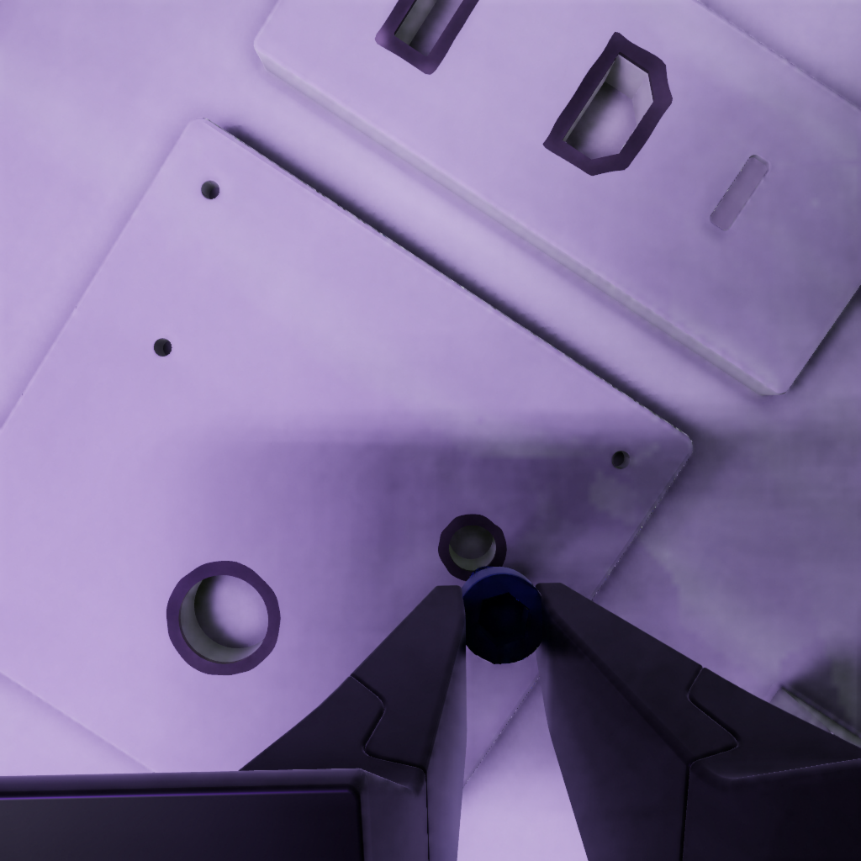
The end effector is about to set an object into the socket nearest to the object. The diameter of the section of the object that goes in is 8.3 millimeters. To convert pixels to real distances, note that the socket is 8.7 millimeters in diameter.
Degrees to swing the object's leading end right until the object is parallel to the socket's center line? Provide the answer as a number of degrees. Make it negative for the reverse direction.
1

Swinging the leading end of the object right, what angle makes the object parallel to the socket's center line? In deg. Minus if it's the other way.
1

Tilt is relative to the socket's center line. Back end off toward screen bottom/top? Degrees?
Toward screen top, 7°

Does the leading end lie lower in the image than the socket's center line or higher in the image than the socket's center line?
lower
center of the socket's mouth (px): (472, 548)
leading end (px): (488, 588)
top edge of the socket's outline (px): (472, 524)
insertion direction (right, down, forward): [0.02, -0.05, 1.00]
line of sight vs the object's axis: 10 degrees
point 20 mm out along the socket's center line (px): (477, 577)

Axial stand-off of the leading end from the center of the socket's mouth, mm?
Hard to tell when looking along the axis: probably 0 to 5 mm. A look from the side would settle it.
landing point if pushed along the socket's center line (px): (487, 585)
